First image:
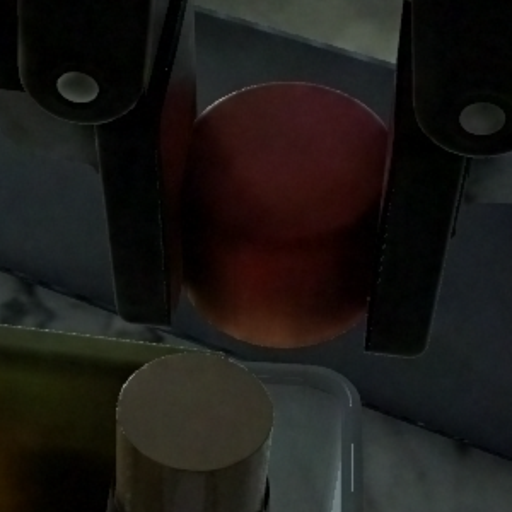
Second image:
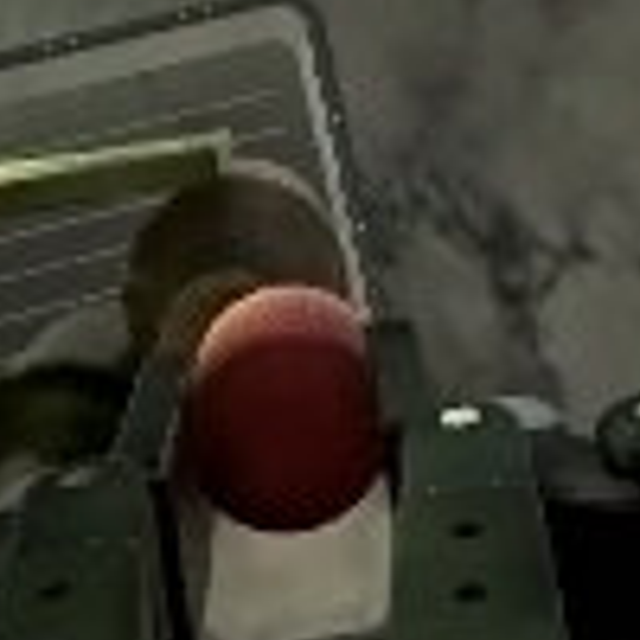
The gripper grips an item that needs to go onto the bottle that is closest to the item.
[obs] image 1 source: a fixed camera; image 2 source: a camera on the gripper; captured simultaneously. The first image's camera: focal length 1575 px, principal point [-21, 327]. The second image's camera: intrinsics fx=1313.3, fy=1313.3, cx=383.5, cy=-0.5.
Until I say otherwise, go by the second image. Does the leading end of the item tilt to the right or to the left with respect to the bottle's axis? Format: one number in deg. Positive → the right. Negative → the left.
-1
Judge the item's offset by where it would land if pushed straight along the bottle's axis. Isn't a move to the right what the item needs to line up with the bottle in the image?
No
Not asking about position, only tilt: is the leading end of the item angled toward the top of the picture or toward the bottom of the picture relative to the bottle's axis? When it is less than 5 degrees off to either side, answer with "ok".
up
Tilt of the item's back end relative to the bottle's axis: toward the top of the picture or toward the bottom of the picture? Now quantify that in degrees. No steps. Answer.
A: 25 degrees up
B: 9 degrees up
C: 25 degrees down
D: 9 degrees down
D
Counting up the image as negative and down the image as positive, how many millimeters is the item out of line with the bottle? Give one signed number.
-2.5 mm
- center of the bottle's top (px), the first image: [195, 409]
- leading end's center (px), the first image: [282, 263]
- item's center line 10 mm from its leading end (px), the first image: [286, 212]
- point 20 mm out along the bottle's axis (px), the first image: [200, 307]
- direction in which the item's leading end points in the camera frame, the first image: [0.11, 0.57, 0.82]
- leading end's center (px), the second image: [287, 378]
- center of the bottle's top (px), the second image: [225, 358]
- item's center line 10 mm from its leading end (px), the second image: [289, 406]
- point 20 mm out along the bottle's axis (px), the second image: [220, 385]
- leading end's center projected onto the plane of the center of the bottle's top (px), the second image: [286, 340]
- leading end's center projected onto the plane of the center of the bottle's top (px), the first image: [266, 412]
